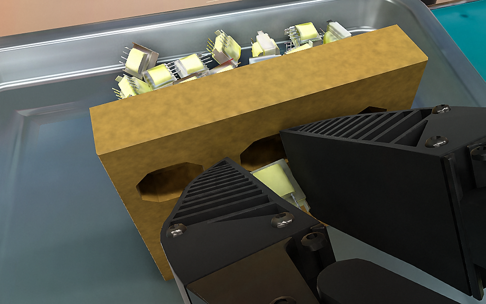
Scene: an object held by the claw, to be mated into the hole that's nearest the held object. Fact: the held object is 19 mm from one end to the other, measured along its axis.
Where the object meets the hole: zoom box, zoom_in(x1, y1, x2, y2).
zoom_in(190, 60, 370, 240)
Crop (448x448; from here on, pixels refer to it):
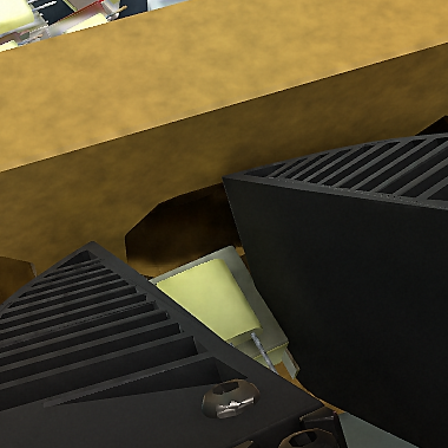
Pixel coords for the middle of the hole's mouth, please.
(204, 230)
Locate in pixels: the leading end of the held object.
(168, 281)
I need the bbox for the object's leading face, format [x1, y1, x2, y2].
[104, 242, 233, 319]
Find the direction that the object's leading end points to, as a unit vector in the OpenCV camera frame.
[-0.43, -0.80, 0.42]
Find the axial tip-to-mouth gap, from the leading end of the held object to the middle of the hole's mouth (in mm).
3.6 mm
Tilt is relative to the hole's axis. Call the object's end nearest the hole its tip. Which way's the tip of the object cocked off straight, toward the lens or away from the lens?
Toward
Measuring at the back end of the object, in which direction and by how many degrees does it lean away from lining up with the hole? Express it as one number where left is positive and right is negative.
-4°
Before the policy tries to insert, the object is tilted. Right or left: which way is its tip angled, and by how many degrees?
Left, 4 degrees
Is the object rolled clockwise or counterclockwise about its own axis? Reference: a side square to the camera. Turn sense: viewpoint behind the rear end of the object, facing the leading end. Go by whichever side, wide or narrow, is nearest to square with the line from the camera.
clockwise
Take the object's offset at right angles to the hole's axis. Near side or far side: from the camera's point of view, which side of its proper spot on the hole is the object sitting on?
Far side
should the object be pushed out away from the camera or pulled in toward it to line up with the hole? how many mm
pulled in toward the camera, 1.6 mm
